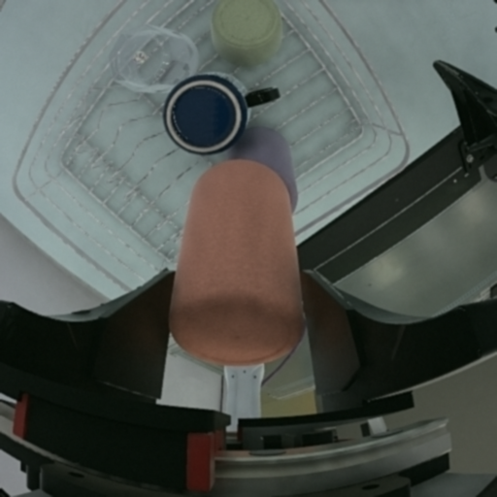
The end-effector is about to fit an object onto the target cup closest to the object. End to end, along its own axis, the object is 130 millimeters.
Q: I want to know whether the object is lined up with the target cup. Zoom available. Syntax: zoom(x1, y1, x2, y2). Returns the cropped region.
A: zoom(80, 120, 380, 420)
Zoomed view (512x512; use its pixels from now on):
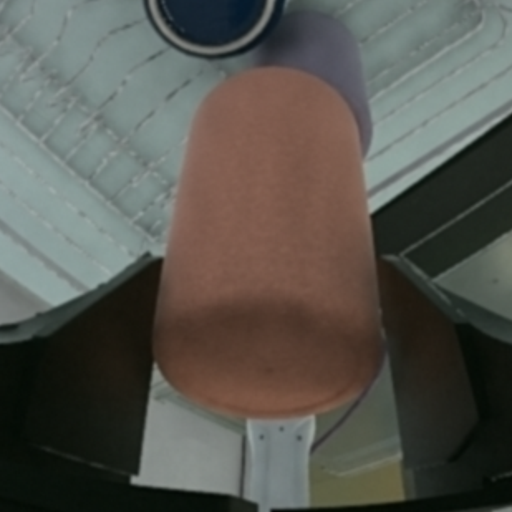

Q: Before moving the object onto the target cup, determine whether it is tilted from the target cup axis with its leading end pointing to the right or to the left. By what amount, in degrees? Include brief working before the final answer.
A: Leading end at (273, 148)
50 mm back along its center line: (271, 205)
If it were straight, that would be at (270, 206)
The difference has a component of 1.4 px to the right
At about 2.42 px/mm, that's 1.4 / 2.42 = 0.6 mm
Its rear end leans asin(0.6 / 50) = 1° that way, so its leading end points to the left
So: Left, 1°

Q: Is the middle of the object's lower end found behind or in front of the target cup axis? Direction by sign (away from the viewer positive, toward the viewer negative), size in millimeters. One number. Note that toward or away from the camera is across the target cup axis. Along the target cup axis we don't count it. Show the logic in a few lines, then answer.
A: Leading end at (273, 148), target cup at (314, 139)
Gap along the axis ≈ 4.3 mm
Pushed straight on, it lands at (273, 144)
Its miss has a component of 4.4 px away from the viewer
Scale that way ≈ 1.72 px/mm
Offset = 4.4 / 1.72 = 2.6 mm
So: 2.6

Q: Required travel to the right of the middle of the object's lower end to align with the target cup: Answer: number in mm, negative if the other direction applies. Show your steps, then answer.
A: Leading end at (273, 148), target cup at (314, 139)
Gap along the axis ≈ 4.3 mm
Pushed straight on, it lands at (273, 144)
Its miss has a component of 41.3 px to the left
Scale that way ≈ 1.95 px/mm
Offset = 41.3 / 1.95 = 21.2 mm
So: 21.2

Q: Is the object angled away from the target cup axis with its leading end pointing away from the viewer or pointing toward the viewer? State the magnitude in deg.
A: 0°
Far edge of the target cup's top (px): (314, 187)
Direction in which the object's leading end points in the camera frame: [-0.01, -0.60, 0.80]
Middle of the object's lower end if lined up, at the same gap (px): (315, 143)
